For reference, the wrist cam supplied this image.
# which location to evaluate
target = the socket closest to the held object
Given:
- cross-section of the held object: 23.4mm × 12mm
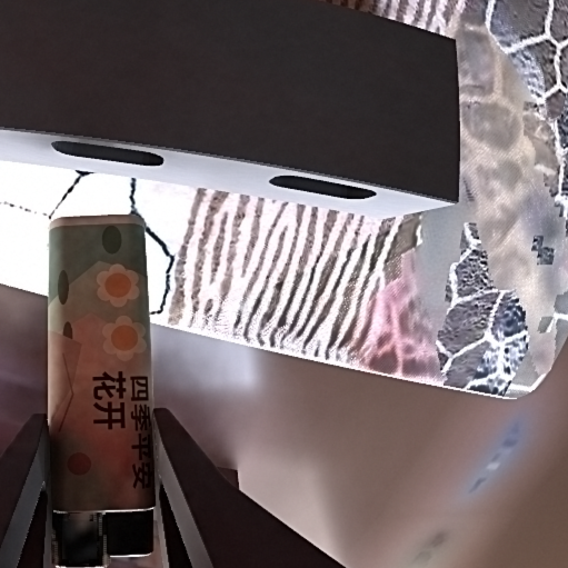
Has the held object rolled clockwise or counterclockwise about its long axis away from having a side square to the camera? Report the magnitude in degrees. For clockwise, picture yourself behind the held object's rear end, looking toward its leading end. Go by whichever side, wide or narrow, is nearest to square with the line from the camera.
counterclockwise, 2°
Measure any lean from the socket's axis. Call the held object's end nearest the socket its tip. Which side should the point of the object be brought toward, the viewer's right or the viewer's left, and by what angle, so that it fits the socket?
The viewer's right, 9°
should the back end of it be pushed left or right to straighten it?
left
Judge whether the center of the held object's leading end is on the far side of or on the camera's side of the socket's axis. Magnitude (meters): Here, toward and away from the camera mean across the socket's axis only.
camera's side, 0.0026 m
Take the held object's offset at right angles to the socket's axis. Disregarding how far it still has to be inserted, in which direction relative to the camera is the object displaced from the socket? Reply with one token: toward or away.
toward
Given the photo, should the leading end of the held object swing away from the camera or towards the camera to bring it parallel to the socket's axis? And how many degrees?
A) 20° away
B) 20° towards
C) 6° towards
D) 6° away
B
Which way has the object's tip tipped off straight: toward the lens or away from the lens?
Away from the lens, by 20°.
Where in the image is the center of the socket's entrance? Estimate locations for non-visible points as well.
(107, 153)
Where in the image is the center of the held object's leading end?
(96, 223)
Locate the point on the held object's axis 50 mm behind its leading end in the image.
(101, 431)
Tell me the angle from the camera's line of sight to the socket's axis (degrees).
78°
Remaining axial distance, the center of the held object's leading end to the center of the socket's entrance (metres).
0.0184 m
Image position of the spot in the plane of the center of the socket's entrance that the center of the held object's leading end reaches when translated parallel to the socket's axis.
(107, 151)
